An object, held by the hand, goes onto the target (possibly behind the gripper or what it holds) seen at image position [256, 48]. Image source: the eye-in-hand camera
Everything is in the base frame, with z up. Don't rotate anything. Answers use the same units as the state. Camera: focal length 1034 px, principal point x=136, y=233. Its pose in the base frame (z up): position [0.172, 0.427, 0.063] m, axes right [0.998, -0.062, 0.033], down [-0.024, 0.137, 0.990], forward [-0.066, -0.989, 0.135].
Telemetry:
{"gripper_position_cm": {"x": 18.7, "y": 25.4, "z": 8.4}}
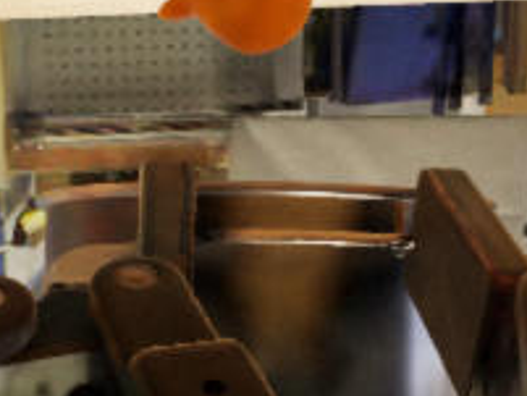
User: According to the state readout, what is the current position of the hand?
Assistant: {"x": 18.7, "y": 25.4, "z": 8.4}
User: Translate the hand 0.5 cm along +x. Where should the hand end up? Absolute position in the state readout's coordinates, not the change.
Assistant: {"x": 19.2, "y": 25.4, "z": 8.4}
